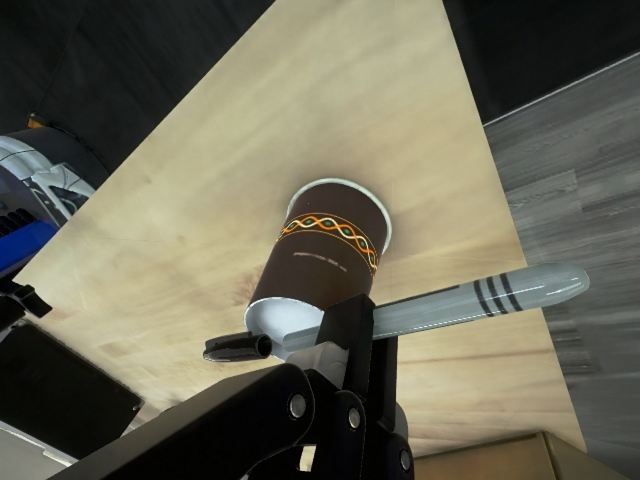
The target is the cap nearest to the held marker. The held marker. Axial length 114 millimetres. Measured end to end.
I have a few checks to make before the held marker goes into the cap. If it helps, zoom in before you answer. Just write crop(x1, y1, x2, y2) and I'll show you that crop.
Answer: crop(240, 290, 350, 400)
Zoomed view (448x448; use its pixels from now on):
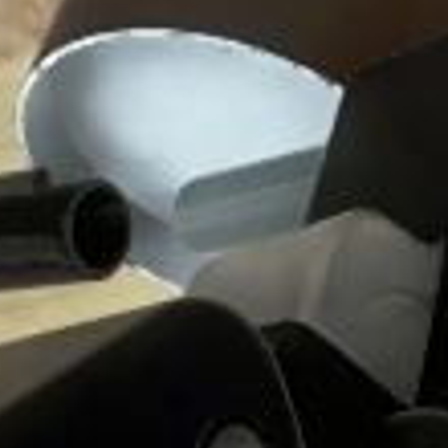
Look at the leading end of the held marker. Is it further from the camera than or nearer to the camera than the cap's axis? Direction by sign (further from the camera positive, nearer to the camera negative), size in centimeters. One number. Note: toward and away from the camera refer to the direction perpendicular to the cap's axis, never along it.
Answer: -0.23
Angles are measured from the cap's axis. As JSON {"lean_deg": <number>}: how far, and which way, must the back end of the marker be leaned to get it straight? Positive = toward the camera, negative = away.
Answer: {"lean_deg": -9.7}
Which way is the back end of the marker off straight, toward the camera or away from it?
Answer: Toward the camera, by 9.7°.
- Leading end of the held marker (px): [202, 215]
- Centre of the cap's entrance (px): [100, 228]
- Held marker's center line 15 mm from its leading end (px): [286, 195]
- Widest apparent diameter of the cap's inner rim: 82 px
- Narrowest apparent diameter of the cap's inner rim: 56 px
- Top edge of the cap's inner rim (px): [97, 187]
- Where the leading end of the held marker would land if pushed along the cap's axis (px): [87, 231]
